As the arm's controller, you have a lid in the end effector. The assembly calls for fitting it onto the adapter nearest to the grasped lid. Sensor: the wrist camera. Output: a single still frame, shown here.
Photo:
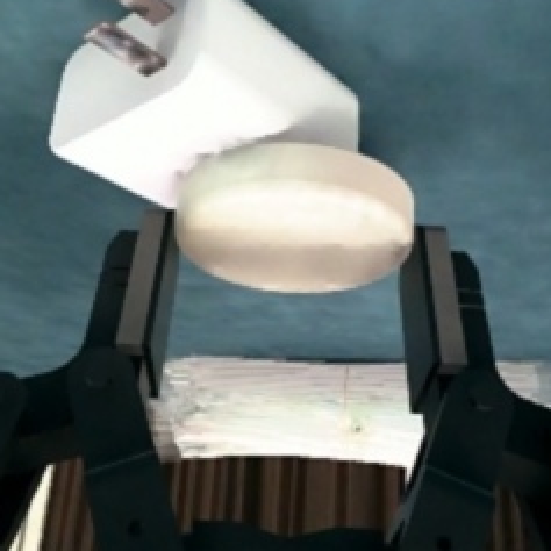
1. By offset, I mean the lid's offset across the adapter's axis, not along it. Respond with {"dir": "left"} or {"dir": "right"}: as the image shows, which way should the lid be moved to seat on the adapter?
{"dir": "left"}
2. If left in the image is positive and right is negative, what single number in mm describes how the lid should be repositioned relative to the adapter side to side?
+21.6 mm
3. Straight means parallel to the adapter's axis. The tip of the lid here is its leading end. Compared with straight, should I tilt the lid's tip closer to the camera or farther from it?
Closer to the camera.
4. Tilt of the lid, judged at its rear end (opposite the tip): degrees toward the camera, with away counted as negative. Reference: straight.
2°
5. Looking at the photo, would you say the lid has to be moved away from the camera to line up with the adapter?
No
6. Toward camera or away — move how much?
7.5 mm toward the camera.
